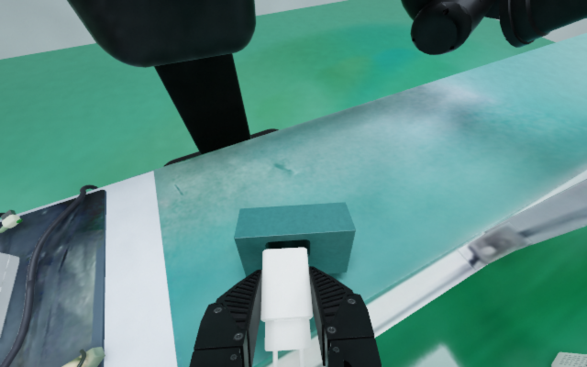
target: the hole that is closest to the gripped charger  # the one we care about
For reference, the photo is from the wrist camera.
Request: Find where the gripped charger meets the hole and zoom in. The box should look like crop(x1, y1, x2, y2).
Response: crop(150, 147, 370, 367)
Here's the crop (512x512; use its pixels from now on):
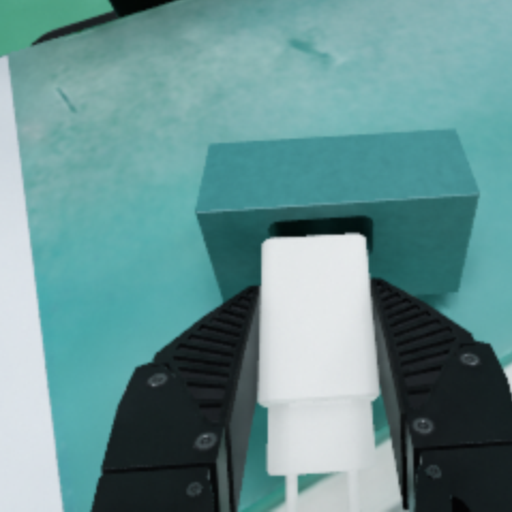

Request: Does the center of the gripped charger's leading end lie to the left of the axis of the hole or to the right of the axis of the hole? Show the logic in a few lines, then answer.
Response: Leading end at [314, 245], hole at [322, 240]
Gap along the axis ≈ 4.3 mm
Pushed straight in, it lands at [314, 235]
Its miss has a component of 7.8 px left
Scale that way ≈ 2.49 px/mm
Offset = 7.8 / 2.49 = 3.1 mm
So: Left

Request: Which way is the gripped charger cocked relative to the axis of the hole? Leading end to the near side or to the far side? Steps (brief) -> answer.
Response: If it were straight, the gripped charger would be seen about 55° from end-on
It's seen about 73° from end-on
Its back end leans 73 - 55 = 18° to the far side, so its leading end points to the near side
So: Near side

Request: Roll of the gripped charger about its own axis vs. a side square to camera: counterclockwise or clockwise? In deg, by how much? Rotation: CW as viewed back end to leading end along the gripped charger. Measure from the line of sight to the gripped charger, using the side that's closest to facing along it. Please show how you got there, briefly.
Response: Across its leading end, its midline runs from [264, 247] to [364, 242]
Square to the camera, that would run from [264, 247] to [363, 242]
So it's rolled about 1° counterclockwise
So: Counterclockwise, 1°

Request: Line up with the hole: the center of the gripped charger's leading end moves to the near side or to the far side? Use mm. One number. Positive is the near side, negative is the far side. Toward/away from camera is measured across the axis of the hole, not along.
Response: -2.9

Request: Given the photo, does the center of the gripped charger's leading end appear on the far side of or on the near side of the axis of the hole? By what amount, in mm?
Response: Near side, 2.9 mm
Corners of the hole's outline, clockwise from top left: [267, 222], [373, 214], [372, 256], [274, 263]
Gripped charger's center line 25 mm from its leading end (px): [316, 313]
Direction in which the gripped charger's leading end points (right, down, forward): [-0.06, -0.81, 0.58]
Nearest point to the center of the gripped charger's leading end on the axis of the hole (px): [322, 249]
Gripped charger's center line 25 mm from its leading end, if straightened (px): [316, 305]
